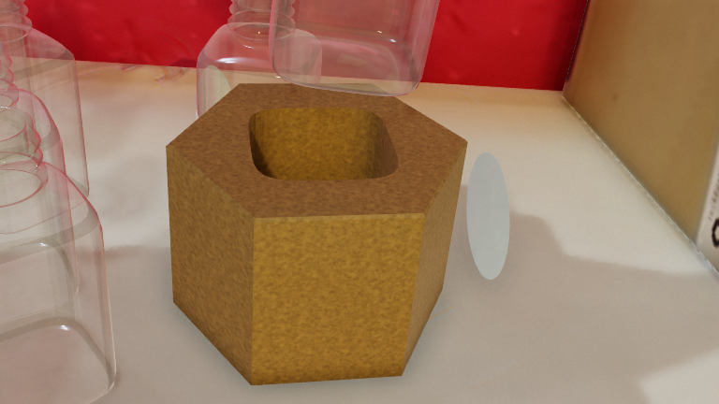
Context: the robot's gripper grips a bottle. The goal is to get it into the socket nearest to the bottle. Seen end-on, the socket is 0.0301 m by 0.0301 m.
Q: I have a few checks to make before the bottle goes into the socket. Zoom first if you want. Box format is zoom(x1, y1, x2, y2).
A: zoom(180, 0, 500, 320)
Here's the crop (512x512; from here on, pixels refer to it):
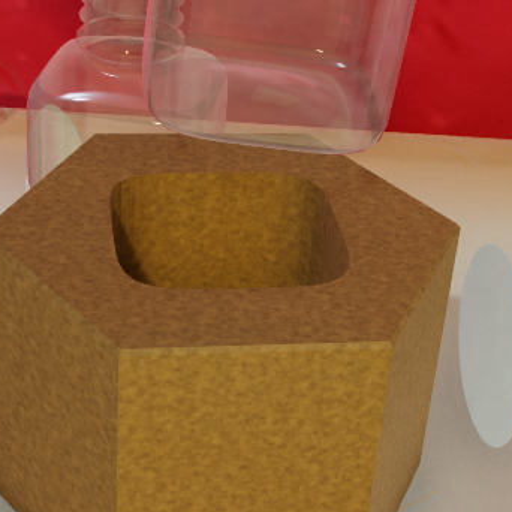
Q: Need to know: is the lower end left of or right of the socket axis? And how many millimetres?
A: 2.9 mm right
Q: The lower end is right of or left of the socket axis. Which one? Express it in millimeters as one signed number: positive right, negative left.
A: 2.9
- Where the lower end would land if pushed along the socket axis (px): [247, 246]
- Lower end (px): [258, 101]
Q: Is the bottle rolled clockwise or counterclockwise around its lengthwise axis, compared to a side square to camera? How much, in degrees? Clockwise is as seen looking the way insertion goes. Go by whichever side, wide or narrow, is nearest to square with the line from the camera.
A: 7 deg counterclockwise
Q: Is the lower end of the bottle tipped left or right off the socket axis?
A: Left
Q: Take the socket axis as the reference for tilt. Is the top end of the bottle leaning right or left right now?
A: Right
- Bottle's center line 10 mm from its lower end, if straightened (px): [264, 23]
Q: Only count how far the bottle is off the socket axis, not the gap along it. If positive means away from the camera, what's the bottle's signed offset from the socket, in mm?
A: -4.6 mm
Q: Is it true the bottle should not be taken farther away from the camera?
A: No
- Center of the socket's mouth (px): [227, 226]
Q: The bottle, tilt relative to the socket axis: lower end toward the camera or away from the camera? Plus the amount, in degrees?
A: 0 deg
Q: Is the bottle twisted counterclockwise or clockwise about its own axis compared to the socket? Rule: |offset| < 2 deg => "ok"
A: Clockwise
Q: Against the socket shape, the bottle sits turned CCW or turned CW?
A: CW
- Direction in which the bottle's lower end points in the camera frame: [-0.17, 0.82, 0.55]
